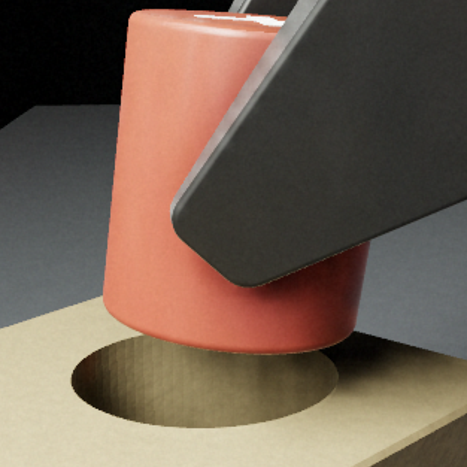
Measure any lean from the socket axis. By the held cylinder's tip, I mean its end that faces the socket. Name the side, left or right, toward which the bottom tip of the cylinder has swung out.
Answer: left
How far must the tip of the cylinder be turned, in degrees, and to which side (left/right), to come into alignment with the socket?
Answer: 7 degrees, right
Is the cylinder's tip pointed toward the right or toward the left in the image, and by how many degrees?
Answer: Toward the left, 7°
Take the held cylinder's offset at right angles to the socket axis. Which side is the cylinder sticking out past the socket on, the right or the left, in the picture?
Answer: right
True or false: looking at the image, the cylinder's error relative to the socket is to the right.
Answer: True
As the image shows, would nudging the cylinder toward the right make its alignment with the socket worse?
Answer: Yes
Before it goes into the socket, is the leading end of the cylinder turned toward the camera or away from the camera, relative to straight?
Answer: toward
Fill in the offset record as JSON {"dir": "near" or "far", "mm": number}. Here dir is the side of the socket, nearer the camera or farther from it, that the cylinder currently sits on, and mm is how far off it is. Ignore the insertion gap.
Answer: {"dir": "near", "mm": 1}
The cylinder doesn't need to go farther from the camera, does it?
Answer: Yes, it does.
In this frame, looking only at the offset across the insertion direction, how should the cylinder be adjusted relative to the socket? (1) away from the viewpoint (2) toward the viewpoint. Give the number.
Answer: 1
